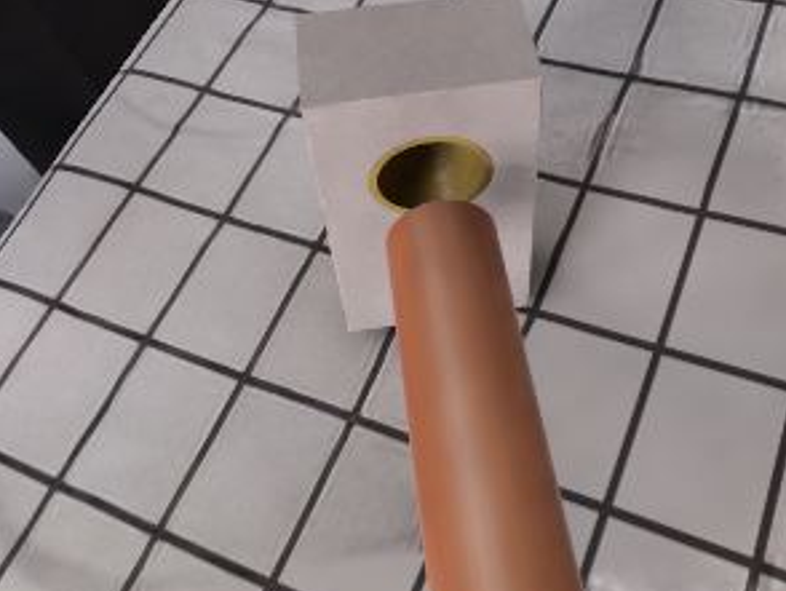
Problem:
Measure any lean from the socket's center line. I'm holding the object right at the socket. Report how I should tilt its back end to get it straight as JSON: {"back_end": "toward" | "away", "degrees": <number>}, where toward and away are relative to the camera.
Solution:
{"back_end": "away", "degrees": 8}
